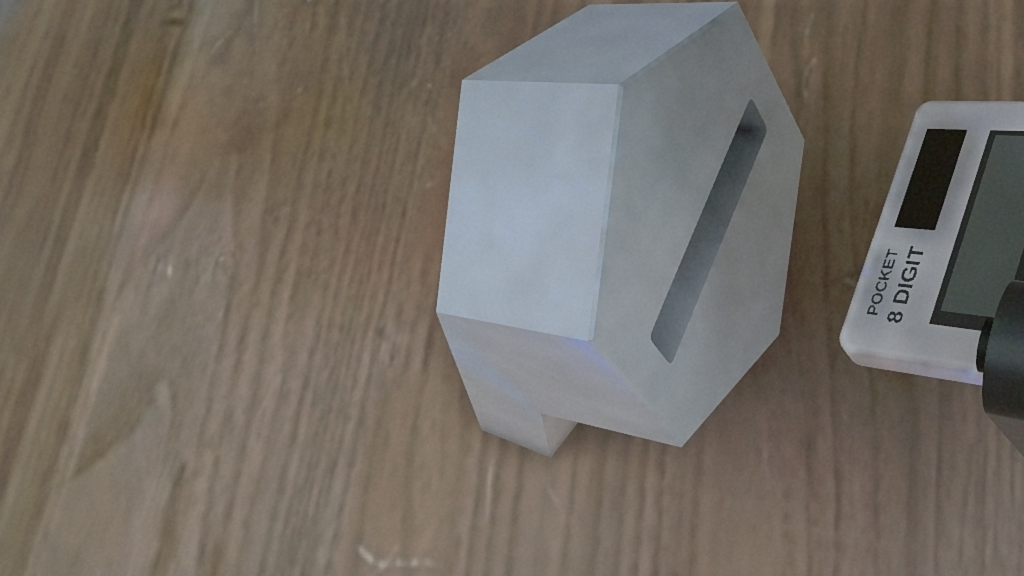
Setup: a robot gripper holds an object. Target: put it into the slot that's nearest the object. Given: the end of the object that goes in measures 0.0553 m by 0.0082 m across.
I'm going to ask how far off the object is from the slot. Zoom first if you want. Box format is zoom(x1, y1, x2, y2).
zoom(504, 0, 1024, 520)
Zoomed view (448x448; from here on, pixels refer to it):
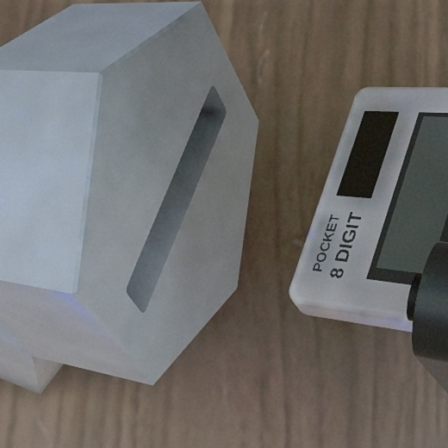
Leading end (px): (327, 196)
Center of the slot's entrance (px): (179, 196)
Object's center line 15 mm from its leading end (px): (394, 201)
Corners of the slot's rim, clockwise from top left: (212, 82), (227, 111), (143, 315), (124, 291)
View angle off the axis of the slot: 62°
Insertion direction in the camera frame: [-0.78, -0.13, 0.61]
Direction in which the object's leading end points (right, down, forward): [-0.75, -0.11, 0.66]
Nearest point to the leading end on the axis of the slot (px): (311, 210)
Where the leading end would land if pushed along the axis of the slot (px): (196, 183)
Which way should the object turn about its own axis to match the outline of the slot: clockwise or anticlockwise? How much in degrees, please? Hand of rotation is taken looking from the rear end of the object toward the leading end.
3° clockwise
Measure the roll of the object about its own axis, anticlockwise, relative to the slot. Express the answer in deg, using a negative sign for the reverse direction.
3
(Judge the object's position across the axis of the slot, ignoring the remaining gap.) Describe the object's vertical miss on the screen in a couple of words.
Too far up
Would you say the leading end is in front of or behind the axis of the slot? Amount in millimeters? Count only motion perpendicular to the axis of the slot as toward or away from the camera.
8 mm behind
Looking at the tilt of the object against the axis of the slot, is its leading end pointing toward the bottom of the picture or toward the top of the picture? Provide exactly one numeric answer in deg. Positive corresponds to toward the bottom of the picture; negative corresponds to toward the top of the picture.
1
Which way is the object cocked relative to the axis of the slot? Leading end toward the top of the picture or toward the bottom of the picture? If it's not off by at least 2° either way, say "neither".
neither
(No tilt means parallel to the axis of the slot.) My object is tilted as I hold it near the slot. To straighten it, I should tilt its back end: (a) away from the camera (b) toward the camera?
a
